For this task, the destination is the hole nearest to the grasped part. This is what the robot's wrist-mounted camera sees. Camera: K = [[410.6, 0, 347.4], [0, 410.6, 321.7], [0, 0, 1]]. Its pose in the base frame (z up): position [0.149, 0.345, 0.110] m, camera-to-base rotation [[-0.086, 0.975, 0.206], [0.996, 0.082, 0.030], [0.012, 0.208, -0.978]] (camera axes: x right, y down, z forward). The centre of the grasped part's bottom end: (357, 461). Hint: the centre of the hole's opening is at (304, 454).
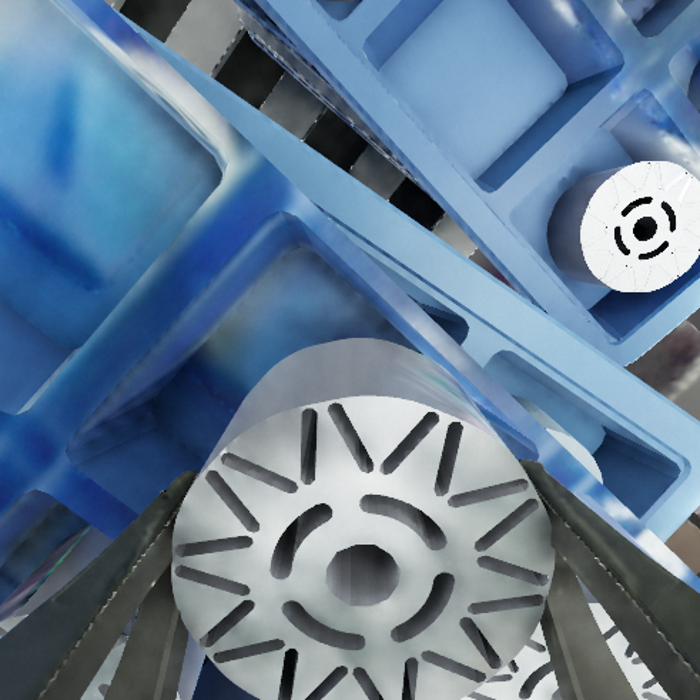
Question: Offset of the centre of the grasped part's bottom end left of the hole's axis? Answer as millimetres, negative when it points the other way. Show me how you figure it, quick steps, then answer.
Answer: Leading end at (357, 461), hole at (304, 454)
Gap along the axis ≈ 3.9 mm
Pushed straight in, it lands at (356, 454)
Its miss has a component of 52.0 px right
Scale that way ≈ 3.33 px/mm
Offset = 52.0 / 3.33 = 15.6 mm
Answer: -15.6

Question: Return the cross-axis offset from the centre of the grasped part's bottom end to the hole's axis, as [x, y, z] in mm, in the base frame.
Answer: [1.2, -15.6, 0.0]

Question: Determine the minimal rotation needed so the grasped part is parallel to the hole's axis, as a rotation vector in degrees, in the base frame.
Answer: [0, 0, 0]

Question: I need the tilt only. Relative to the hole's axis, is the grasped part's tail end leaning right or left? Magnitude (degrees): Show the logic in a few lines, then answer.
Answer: Leading end at (357, 461)
30 mm back along its center line: (360, 536)
If it were straight, that would be at (361, 535)
The difference has a component of 0.8 px left
At about 4.54 px/mm, that's 0.8 / 4.54 = 0.2 mm
Its tail end leans asin(0.2 / 30) = 0° that way
Answer: 0 degrees

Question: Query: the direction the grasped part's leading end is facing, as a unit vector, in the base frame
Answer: [-0.01, 0.01, -1.00]
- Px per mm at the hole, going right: 3.3
